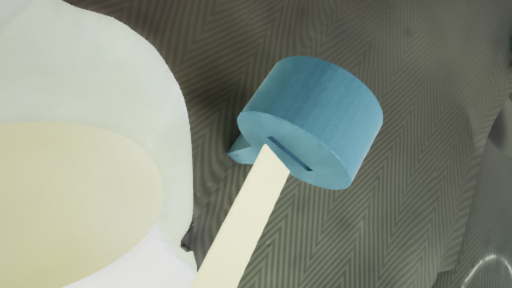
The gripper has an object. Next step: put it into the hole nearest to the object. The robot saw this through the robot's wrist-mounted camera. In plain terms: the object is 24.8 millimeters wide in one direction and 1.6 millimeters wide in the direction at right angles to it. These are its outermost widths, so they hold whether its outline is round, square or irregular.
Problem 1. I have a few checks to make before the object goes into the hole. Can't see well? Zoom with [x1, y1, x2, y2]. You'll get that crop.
[110, 30, 340, 260]
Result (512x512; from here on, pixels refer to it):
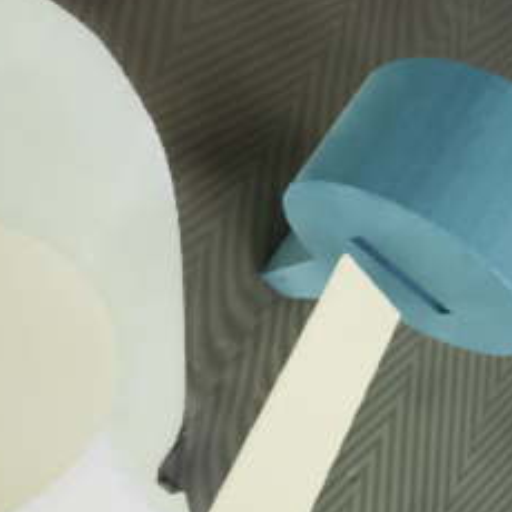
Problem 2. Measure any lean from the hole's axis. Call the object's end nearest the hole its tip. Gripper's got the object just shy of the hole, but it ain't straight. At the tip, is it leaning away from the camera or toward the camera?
Away
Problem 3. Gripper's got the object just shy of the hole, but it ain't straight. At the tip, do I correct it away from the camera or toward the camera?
Toward
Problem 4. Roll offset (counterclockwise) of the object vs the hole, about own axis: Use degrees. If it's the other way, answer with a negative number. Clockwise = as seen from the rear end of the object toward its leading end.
-24
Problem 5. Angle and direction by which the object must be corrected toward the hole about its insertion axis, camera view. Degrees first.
24° counterclockwise
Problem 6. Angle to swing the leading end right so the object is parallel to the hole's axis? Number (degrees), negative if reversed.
6
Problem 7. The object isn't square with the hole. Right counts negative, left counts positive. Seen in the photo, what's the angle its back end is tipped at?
-6°
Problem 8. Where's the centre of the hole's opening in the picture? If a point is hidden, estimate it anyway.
(401, 276)
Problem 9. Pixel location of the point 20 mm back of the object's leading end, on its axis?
(335, 364)
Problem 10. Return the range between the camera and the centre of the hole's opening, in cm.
15.2 cm
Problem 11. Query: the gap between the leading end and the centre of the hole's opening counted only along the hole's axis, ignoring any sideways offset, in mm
5.1
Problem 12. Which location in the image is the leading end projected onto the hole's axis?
(389, 295)
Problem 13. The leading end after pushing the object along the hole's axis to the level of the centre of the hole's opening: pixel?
(385, 267)
